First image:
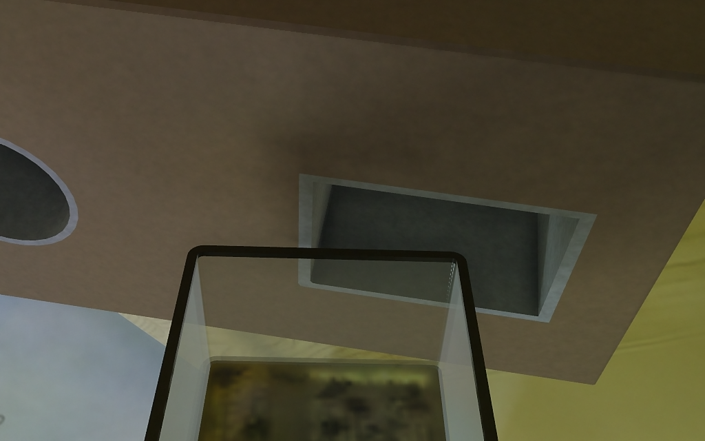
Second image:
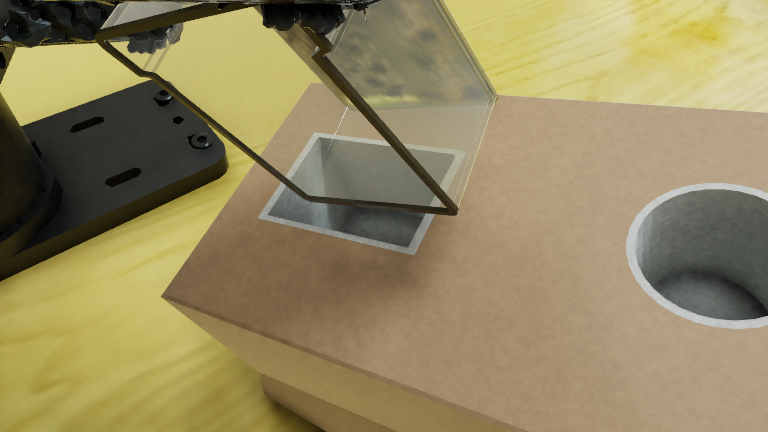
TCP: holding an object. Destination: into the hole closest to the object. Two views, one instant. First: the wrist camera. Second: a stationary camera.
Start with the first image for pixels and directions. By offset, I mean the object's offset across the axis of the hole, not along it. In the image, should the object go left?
No
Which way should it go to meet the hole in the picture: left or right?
Right
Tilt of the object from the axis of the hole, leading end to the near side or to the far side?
Far side
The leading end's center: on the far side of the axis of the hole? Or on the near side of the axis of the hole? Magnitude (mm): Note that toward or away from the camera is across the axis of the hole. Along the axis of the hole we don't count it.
1.1 mm to the far side
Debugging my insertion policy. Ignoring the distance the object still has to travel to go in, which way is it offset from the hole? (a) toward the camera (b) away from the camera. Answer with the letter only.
b
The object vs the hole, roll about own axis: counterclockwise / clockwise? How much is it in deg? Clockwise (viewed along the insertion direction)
1 deg counterclockwise
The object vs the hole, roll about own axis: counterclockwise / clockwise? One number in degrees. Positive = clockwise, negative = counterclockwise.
-1
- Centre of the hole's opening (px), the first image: (432, 253)
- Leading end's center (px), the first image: (324, 307)
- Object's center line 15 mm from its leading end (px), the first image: (322, 381)
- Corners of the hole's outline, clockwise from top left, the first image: (310, 181), (579, 218), (539, 316), (310, 282)
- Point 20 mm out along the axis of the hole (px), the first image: (422, 353)
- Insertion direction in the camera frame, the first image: [0.15, -0.75, 0.64]
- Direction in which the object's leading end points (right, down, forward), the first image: [-0.01, -0.65, 0.76]
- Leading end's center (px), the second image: (399, 155)
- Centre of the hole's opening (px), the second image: (358, 185)
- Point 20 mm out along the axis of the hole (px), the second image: (327, 130)
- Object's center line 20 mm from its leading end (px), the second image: (349, 99)
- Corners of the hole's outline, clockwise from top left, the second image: (318, 136), (455, 154), (409, 248), (267, 215)
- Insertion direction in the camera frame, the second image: [0.32, 0.59, 0.74]
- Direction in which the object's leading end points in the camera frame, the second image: [0.51, 0.46, 0.73]
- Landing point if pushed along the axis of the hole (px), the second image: (416, 193)
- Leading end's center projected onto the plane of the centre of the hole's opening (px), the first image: (338, 242)
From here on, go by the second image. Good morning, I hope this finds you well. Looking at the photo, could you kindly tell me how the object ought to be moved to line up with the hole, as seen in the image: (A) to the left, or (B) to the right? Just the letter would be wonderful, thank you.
A
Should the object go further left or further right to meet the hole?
left
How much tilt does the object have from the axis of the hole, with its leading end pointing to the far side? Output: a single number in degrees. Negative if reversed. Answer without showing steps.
1
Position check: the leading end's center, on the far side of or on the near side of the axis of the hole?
Near side
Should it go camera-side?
No.
